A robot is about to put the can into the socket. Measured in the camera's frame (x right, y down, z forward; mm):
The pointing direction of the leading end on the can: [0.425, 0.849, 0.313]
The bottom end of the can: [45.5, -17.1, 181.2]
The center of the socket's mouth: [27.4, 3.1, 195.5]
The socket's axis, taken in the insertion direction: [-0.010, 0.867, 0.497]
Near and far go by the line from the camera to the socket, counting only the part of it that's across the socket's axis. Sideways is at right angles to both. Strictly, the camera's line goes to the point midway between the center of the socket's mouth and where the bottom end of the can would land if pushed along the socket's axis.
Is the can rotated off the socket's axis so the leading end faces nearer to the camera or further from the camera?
Nearer
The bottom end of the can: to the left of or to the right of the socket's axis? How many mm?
Right, 18 mm
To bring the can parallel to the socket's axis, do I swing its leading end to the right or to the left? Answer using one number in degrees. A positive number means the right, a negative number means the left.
-27
